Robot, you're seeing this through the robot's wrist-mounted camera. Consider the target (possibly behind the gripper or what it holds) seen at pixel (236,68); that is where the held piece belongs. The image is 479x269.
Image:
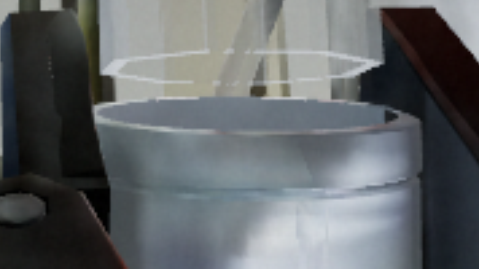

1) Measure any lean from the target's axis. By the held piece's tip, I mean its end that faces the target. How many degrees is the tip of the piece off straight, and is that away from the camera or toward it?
12°, toward the camera

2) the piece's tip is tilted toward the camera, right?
yes

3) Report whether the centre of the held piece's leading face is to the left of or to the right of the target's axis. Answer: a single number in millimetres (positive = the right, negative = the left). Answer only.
1

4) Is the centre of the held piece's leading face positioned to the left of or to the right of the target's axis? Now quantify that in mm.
right, 1 mm

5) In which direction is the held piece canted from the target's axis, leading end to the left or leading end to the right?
right

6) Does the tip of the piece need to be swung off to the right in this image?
No.
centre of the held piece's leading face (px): (244, 112)
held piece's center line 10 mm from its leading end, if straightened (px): (250, 226)
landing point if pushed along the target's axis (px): (242, 63)
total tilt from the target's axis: 12°
